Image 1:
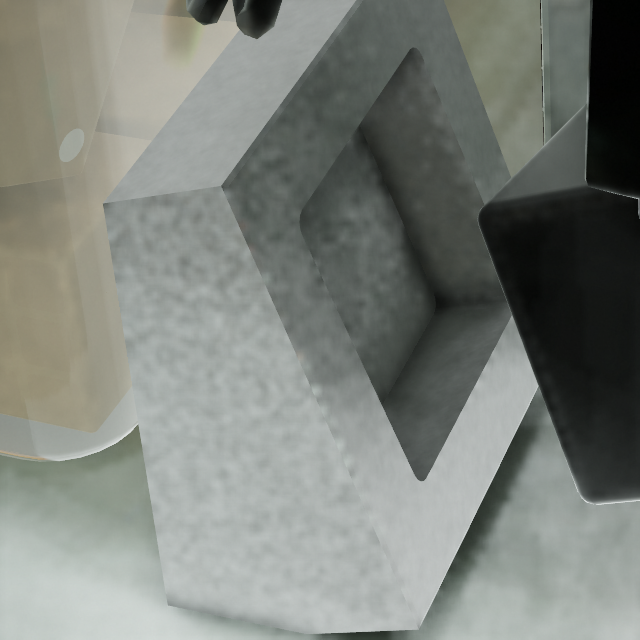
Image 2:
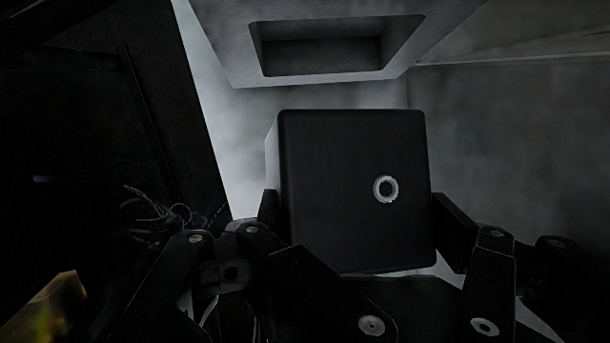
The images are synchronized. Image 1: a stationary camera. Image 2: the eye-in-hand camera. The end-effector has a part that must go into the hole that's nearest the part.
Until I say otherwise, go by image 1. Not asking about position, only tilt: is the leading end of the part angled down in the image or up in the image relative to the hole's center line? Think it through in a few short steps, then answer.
Leading end at (585, 293)
10 mm back along its center line: (626, 286)
If it were straight, that would be at (627, 288)
The difference has a component of 1.8 px up in the image
At about 4.57 px/mm, that's 1.8 / 4.57 = 0.4 mm
Its tail end leans asin(0.4 / 10) = 2° that way, so its leading end points down in the image
Answer: down

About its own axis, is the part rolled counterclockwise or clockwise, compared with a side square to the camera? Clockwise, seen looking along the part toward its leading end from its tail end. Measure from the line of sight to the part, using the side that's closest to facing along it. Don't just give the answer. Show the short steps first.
Across its leading end, its midline runs from (537, 147) to (632, 433)
Square to the camera, that would run from (561, 136) to (610, 450)
So it's rolled about 21° counterclockwise
Answer: counterclockwise

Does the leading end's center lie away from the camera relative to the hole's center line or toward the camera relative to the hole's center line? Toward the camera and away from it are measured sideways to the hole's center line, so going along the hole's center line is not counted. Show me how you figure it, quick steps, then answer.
Image 1: leading end at (585, 293), hole at (418, 260)
Image 2: leading end at (334, 124), hole at (330, 52)
Let g be the gap along the axis, d the offset away from image 1's camera, and s the offset downward in image 1
s ≈ 11.5 mm
In image 1 it looks 35.8 mm out along the axis: 0.89 g + 0.46 d - 0.01 s = 35.8
In image 2 it looks -1.0 mm across the axis (right is positive): 0.74 d - 0.67 s = -1.0
Solving: g = 35.7 mm, d = 9.1 mm
Answer: away

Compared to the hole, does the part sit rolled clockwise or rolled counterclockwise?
clockwise

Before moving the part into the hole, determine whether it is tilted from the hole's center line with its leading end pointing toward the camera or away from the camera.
away

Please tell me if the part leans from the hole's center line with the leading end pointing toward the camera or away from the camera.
away

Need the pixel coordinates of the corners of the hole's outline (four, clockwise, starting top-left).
(419, 34), (521, 296), (416, 496), (296, 218)

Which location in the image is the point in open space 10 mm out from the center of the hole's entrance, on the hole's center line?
(457, 255)

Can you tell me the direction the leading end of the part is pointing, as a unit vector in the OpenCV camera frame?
[-0.84, 0.13, 0.53]

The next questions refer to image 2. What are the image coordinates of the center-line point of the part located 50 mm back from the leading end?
(341, 213)

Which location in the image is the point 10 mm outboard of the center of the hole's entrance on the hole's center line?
(331, 71)

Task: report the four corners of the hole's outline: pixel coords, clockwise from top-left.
(248, 21), (435, 13), (380, 70), (259, 77)

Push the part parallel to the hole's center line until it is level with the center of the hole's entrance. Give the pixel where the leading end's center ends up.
(329, 61)

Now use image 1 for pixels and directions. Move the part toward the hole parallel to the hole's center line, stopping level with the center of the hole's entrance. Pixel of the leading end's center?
(442, 309)

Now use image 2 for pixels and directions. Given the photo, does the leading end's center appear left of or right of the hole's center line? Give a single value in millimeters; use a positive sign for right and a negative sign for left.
-1.0

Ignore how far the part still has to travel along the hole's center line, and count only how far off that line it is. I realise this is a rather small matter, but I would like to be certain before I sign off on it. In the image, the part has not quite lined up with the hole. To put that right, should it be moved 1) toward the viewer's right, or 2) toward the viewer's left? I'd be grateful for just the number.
1
